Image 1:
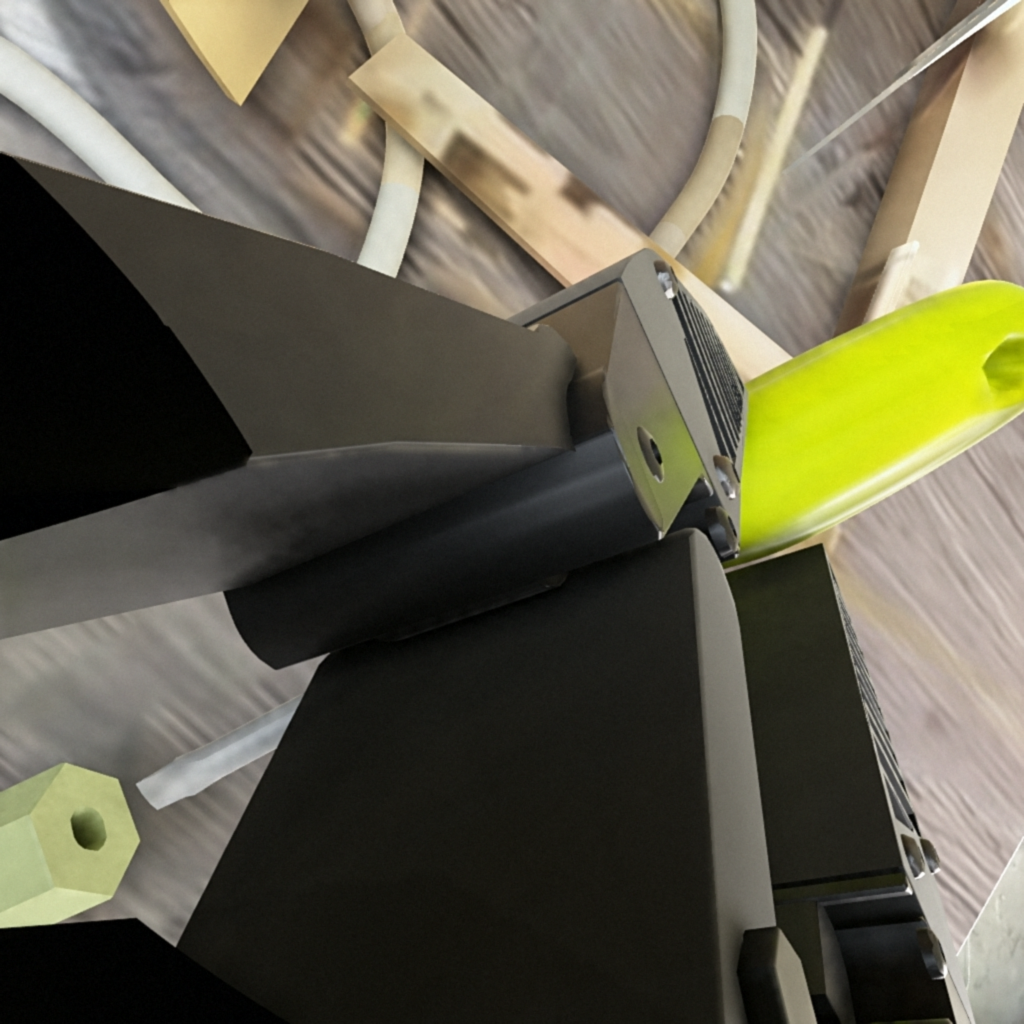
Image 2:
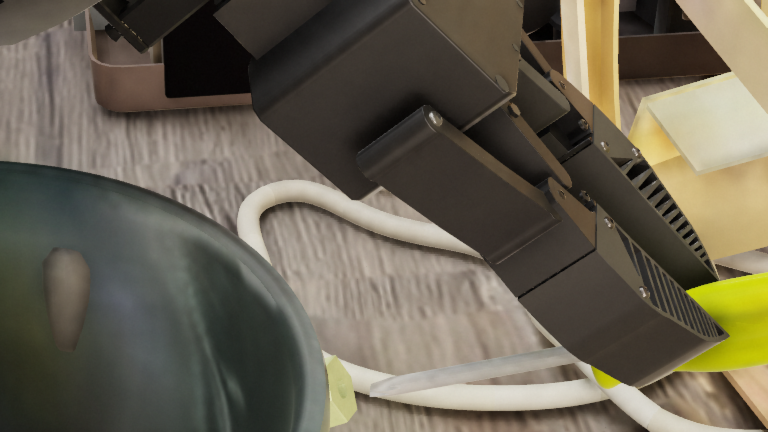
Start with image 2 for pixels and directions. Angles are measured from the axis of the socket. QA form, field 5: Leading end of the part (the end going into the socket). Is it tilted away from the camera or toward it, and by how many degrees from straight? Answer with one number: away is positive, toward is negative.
-5°
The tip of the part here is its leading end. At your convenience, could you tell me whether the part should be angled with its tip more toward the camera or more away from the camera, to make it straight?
Away
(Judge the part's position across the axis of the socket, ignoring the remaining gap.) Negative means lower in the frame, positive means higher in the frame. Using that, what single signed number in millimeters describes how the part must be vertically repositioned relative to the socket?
+3.2 mm
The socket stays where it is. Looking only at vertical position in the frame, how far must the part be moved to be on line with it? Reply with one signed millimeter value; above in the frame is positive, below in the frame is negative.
+3.2 mm
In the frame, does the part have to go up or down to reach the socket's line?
It has to go up in the frame.
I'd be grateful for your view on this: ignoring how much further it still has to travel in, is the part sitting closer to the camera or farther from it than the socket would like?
farther
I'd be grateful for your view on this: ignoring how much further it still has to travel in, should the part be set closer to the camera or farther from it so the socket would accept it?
closer
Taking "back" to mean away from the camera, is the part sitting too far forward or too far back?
too far back
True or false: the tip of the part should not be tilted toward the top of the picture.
True
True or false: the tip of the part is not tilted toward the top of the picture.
False
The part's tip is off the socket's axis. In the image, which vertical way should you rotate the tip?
Down
